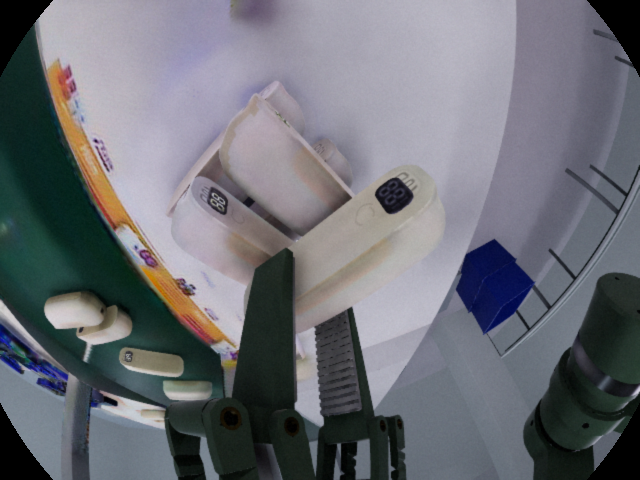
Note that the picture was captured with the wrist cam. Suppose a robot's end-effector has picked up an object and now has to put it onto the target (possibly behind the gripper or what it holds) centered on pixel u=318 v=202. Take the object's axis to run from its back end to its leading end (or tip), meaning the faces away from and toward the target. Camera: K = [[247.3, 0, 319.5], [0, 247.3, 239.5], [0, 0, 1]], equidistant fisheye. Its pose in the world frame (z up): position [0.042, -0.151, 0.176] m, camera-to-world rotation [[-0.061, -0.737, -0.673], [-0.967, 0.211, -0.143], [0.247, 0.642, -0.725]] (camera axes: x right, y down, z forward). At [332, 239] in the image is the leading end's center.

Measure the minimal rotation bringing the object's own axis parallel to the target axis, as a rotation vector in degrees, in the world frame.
[3, 0, 0]

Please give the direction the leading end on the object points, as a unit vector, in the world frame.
[0.00, -0.06, -1.00]

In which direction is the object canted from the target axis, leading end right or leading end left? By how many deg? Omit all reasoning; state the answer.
3° right

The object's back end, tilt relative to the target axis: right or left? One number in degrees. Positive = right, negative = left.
-3

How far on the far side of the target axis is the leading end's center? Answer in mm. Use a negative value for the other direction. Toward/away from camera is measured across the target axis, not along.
20.2

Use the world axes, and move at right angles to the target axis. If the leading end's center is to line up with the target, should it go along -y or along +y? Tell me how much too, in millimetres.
4.5 mm +y

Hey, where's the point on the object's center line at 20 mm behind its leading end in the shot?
[342, 267]

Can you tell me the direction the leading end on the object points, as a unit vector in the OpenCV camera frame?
[-0.19, -0.65, 0.74]

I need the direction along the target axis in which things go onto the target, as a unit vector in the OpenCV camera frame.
[-0.25, -0.64, 0.73]

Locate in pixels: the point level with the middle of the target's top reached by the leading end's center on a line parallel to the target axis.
[328, 231]

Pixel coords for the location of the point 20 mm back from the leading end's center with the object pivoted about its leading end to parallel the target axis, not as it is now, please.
[344, 266]
